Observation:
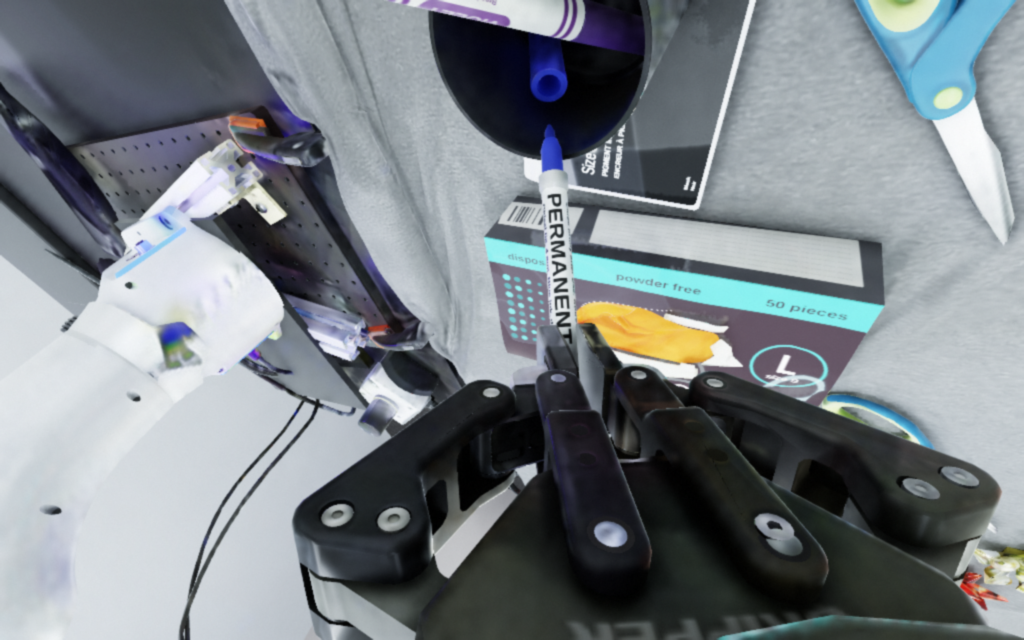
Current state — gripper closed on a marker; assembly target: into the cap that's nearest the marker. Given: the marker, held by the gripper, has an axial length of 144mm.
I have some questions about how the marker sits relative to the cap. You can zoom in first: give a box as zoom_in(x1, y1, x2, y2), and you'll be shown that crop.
zoom_in(480, 0, 670, 190)
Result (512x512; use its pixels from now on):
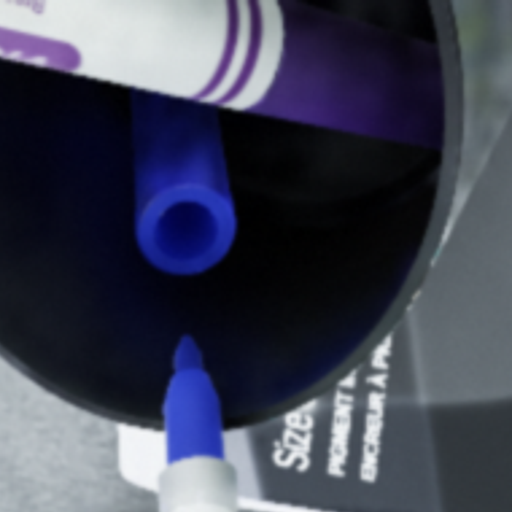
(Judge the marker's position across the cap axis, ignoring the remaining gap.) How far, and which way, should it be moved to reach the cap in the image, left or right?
2 mm right
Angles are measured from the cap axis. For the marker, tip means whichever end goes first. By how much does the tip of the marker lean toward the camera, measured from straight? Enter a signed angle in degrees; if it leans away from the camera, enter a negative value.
18°
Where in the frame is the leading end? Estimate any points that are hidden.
(186, 338)
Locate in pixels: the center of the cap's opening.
(186, 231)
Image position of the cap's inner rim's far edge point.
(188, 258)
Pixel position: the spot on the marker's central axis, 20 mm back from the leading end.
(195, 459)
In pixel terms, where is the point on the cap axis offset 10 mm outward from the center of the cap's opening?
(189, 269)
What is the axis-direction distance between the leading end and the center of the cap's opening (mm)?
26 mm
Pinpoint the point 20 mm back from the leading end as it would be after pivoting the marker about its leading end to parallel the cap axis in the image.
(195, 428)
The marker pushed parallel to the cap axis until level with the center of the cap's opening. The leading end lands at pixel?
(176, 232)
